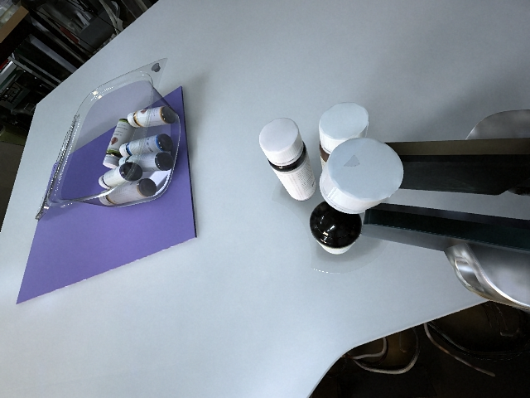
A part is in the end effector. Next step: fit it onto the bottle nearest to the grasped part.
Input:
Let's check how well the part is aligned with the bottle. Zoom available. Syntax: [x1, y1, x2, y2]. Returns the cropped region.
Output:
[260, 130, 390, 260]
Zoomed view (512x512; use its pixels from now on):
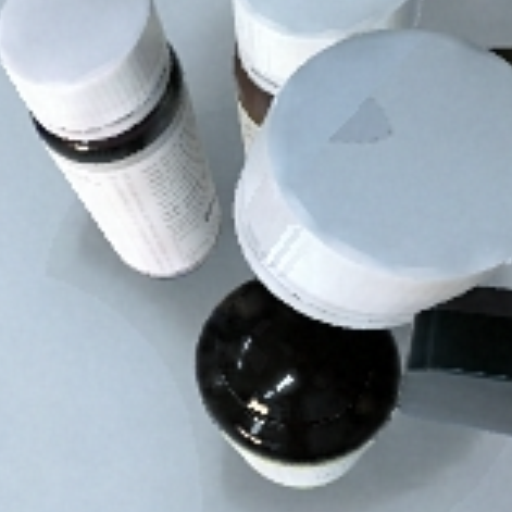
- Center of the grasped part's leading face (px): (354, 215)
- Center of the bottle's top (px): (292, 347)
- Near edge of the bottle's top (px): (285, 421)
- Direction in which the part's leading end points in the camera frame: [0.12, 0.30, 0.95]
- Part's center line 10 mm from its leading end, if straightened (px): (362, 167)
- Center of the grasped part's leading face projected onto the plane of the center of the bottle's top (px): (345, 266)
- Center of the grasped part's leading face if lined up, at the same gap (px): (290, 311)
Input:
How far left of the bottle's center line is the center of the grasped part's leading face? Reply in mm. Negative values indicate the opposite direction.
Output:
-4.7
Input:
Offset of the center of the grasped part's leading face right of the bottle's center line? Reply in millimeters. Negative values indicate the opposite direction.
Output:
4.7
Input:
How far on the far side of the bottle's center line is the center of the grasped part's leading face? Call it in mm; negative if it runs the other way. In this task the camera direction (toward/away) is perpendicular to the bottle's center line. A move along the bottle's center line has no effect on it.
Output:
9.6
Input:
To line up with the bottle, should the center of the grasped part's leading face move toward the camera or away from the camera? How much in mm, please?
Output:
Toward, 9.6 mm
